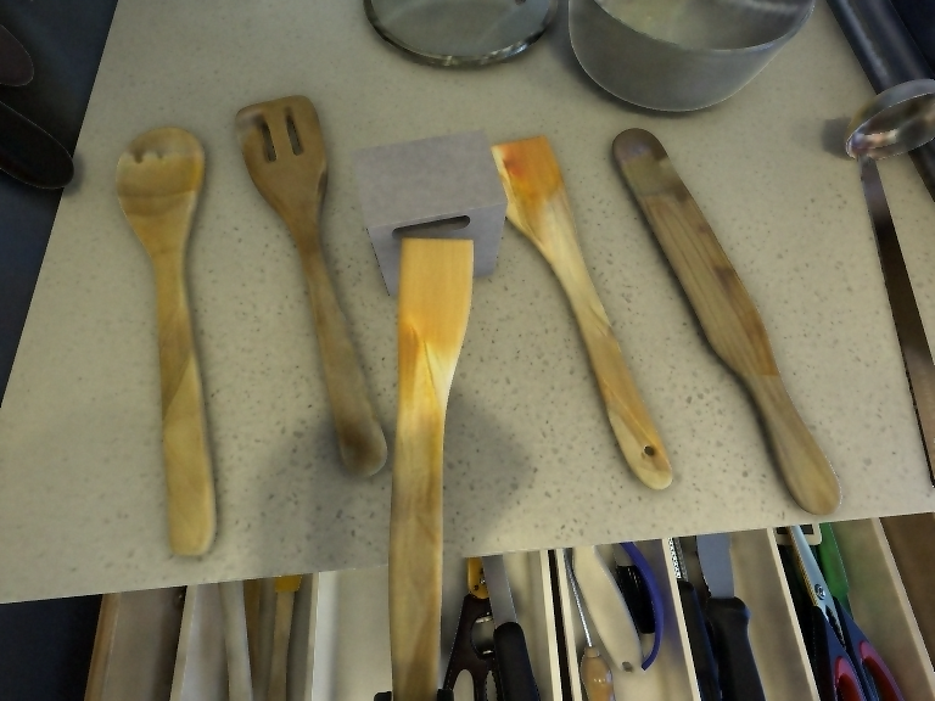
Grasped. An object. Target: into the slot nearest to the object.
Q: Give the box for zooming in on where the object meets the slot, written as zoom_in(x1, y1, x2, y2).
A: zoom_in(280, 150, 610, 480)
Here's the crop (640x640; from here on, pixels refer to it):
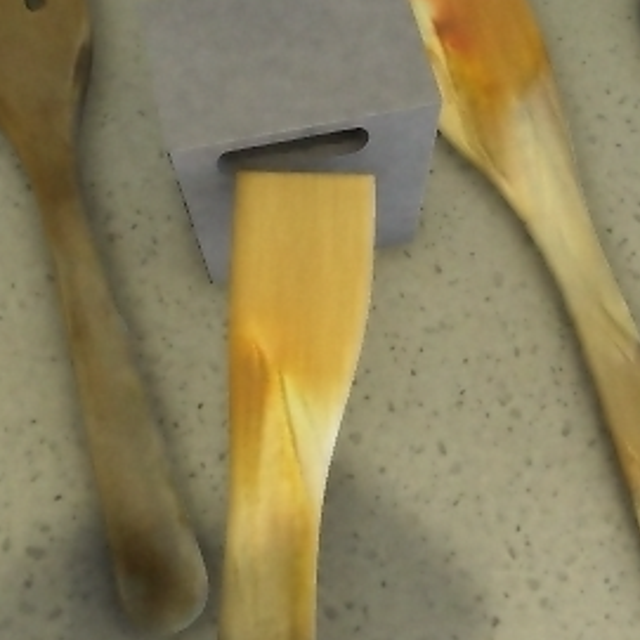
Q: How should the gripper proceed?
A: Tilt the object's back end 14 deg right and 3 deg to the far side, pivoting on its leading end. Shift the object 2 mm left and 3 mm to the near side. Then push it straight in.
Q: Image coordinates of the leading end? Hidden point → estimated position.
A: x=305, y=174
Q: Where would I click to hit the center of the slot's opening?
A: x=293, y=152
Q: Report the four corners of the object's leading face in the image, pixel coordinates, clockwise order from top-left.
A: x=235, y=166, x=375, y=170, x=373, y=182, x=237, y=178
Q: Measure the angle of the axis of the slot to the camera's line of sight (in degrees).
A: 55
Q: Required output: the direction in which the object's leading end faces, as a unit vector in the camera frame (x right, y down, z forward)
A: [-0.01, -0.95, 0.33]
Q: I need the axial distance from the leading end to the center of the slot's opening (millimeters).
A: 6
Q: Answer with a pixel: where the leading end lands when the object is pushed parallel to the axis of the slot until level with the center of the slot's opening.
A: x=301, y=156
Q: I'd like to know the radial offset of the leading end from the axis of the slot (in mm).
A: 3
